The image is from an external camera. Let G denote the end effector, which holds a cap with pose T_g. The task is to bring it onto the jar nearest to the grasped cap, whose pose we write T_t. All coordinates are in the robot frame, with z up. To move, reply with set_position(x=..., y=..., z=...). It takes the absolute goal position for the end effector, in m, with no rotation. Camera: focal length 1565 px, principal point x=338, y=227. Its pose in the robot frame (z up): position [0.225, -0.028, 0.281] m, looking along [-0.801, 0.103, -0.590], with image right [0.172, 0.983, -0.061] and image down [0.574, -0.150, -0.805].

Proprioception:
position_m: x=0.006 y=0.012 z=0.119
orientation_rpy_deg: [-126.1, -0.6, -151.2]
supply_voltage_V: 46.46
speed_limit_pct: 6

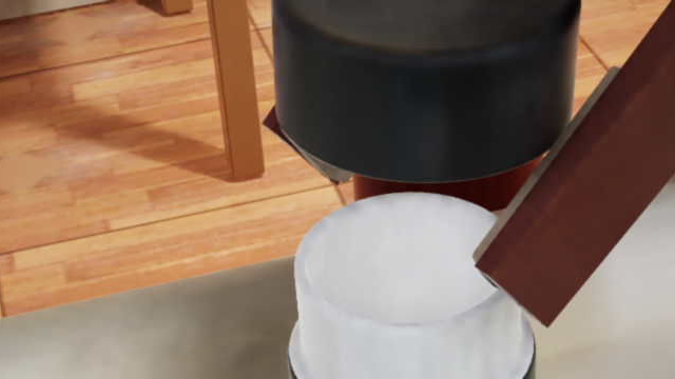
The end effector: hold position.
set_position(x=0.006, y=0.012, z=0.119)
